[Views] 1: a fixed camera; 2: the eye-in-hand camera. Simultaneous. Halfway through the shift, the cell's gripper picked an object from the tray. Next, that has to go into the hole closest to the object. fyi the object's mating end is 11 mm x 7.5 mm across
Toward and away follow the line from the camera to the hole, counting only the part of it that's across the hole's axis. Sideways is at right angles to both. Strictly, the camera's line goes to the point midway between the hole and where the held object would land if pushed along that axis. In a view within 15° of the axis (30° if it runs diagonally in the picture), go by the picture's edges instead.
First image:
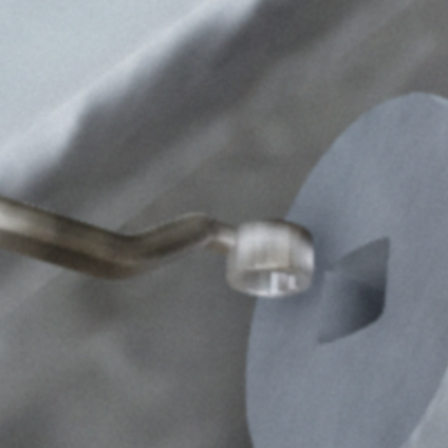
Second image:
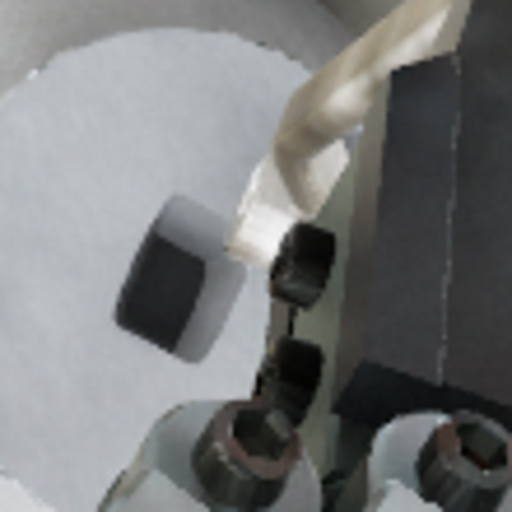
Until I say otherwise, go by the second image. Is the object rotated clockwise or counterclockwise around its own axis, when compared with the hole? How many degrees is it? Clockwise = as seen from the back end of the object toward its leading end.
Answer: 1° counterclockwise

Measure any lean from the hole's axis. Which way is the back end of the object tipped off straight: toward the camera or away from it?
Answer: The back end is tipped away from the camera.

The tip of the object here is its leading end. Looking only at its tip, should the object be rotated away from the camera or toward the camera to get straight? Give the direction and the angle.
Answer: Away from the camera, 3°

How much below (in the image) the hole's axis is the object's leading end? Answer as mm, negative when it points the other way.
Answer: -1

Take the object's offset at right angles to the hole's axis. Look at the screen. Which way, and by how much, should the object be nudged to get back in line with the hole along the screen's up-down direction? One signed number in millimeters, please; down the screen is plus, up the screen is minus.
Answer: +1 mm

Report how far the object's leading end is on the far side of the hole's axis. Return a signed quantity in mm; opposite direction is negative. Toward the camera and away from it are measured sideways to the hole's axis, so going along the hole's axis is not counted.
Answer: 8

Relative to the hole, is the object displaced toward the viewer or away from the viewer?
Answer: Away from the viewer
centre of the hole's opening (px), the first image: (353, 291)
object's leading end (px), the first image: (309, 268)
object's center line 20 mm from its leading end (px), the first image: (168, 225)
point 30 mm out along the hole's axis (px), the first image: (140, 214)
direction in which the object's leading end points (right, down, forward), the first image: [0.90, 0.32, 0.29]
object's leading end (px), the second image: (259, 231)
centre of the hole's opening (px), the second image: (186, 278)
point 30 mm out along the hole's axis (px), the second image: (279, 228)
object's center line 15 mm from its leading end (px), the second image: (309, 193)
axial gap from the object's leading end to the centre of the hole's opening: 2 mm
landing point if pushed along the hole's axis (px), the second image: (251, 235)
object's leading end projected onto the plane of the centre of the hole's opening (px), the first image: (325, 273)
